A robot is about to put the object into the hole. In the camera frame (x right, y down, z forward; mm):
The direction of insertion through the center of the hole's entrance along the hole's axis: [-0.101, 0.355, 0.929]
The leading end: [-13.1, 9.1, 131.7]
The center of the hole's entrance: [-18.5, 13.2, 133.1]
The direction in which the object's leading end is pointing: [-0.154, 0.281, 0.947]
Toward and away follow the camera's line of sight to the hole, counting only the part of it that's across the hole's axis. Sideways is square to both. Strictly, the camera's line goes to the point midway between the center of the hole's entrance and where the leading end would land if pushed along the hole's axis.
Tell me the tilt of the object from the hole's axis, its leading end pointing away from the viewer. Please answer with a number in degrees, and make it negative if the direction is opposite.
4.6

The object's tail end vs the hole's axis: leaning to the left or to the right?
Right

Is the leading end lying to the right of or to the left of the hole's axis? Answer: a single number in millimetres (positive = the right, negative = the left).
5.4

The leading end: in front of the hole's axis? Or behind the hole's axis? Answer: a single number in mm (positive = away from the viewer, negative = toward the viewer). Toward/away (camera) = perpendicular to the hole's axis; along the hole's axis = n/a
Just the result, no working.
2.9
